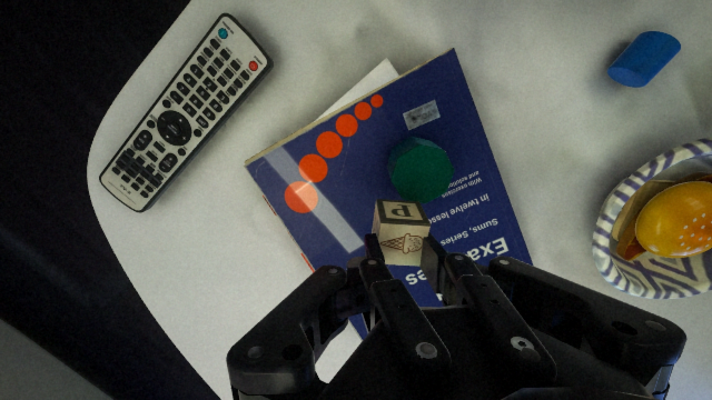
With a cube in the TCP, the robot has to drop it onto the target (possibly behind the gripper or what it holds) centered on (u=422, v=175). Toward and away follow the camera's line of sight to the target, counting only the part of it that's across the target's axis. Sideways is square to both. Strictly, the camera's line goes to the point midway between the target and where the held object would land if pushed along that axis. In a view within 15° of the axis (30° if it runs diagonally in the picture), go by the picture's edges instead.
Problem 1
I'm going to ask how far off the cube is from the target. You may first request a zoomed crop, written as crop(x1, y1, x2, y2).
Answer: crop(250, 100, 490, 340)
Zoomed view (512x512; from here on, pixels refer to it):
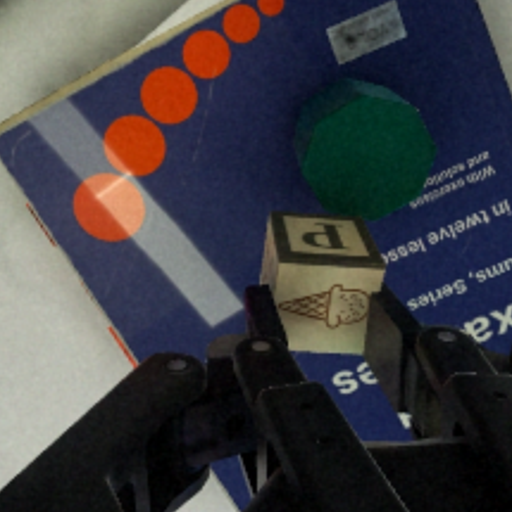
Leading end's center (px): [308, 255]
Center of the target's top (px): [368, 161]
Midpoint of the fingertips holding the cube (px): [312, 311]
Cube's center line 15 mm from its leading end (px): [315, 282]
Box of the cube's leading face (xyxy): [257, 209, 362, 298]
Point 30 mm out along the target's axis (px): [389, 192]
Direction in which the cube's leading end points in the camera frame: [-0.02, -0.45, 0.89]
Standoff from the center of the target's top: 3.0 mm
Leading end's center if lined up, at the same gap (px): [370, 164]
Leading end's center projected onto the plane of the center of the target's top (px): [307, 252]
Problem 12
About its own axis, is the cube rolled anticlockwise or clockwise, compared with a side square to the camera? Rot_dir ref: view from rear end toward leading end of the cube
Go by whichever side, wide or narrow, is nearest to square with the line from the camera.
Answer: Clockwise
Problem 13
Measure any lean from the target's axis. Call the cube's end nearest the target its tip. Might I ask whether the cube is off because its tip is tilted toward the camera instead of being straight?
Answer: Yes
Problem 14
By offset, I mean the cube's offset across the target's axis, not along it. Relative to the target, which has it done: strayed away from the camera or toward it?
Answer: away
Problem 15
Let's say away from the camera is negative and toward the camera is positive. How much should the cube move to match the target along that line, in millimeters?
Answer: +21.8 mm
